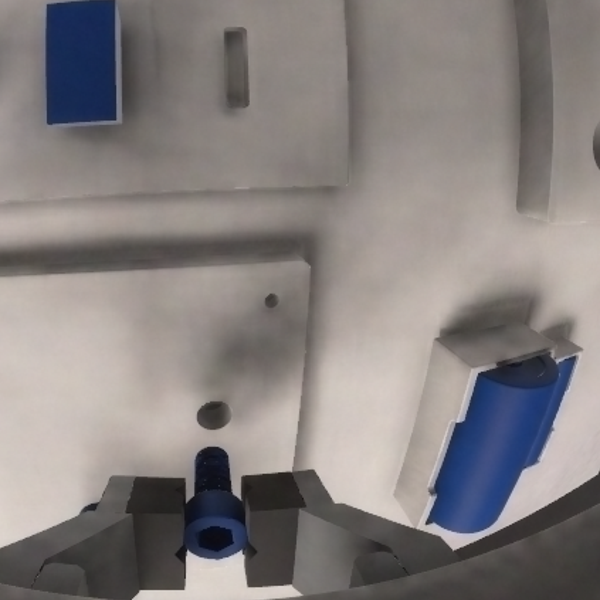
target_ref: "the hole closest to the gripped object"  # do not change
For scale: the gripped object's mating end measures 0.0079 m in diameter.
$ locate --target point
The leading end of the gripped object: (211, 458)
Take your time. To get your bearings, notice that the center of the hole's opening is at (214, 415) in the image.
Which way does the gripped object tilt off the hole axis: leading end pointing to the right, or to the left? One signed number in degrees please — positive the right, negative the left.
+5

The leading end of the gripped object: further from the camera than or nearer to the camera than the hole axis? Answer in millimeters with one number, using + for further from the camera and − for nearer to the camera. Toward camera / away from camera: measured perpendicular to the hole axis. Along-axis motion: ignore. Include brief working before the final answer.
Leading end at (211, 458), hole at (214, 415)
Gap along the axis ≈ 9.9 mm
Pushed straight in, it lands at (206, 433)
Its miss has a component of 15.5 px further from the camera
Scale that way ≈ 3.03 px/mm
Offset = 15.5 / 3.03 = 5.1 mm
=> +5.1

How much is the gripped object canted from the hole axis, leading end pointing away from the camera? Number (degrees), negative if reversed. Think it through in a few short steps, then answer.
If it were straight, the gripped object would be seen about 43° from end-on
It's seen about 34° from end-on
Its tail end leans 43 - 34 = 9° nearer to the camera, so its leading end points further from the camera
=> +9

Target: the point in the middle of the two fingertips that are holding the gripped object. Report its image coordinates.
(213, 502)

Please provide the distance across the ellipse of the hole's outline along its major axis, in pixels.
35 px

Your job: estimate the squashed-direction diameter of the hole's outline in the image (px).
27 px

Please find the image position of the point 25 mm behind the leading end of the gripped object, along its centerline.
(214, 529)

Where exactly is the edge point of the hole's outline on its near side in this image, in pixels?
(211, 402)

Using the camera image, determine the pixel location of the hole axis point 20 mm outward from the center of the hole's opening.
(228, 469)

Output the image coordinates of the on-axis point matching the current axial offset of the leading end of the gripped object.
(220, 440)
